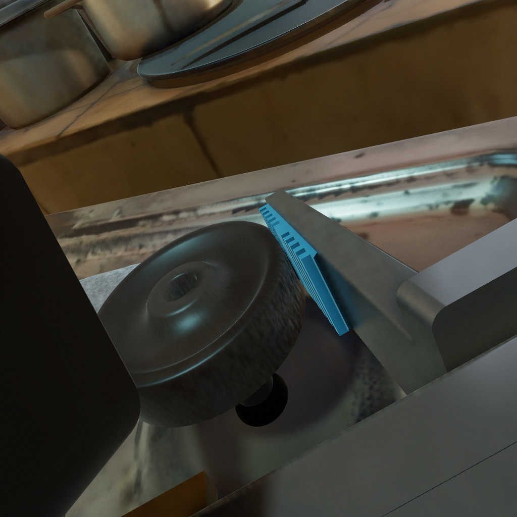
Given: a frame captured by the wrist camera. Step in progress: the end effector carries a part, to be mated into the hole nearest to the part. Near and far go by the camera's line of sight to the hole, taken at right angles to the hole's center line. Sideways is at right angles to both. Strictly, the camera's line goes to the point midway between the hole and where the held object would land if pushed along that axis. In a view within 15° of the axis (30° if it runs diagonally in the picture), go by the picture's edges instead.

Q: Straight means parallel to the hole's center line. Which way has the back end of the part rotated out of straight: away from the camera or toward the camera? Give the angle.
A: Away from the camera, 6°
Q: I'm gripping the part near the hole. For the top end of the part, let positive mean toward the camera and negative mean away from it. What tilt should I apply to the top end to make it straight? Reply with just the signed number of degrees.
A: 6
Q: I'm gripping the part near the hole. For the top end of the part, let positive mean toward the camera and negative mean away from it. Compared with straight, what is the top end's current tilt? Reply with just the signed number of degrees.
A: -6
